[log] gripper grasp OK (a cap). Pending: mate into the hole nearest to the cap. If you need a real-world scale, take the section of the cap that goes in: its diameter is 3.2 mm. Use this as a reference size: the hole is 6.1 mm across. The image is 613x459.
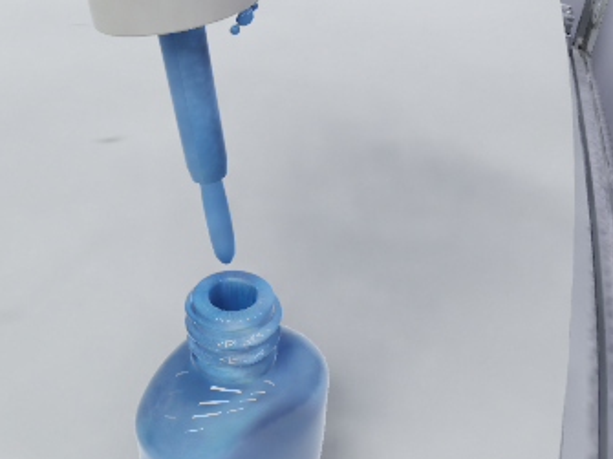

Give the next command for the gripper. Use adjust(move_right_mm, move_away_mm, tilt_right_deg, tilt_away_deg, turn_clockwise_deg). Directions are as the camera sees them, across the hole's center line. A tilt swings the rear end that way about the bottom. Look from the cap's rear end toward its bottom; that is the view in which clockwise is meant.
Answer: adjust(0.7, -3.2, 8, 4, 0)

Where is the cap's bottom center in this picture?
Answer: (226, 260)

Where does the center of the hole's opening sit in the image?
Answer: (232, 293)

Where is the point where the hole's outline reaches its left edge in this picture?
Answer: (208, 294)

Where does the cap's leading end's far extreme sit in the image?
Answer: (226, 253)

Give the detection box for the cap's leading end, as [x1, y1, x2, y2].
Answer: [216, 253, 237, 267]

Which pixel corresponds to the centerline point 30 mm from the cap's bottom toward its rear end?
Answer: (183, 43)

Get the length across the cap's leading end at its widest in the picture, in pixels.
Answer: 21 px

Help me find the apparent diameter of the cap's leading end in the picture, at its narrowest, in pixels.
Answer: 14 px

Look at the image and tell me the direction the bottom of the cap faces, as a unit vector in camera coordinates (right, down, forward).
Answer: [0.08, 0.63, 0.78]

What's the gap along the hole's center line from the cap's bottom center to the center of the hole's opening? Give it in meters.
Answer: 0.0029 m

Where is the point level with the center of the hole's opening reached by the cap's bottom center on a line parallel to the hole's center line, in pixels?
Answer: (227, 278)
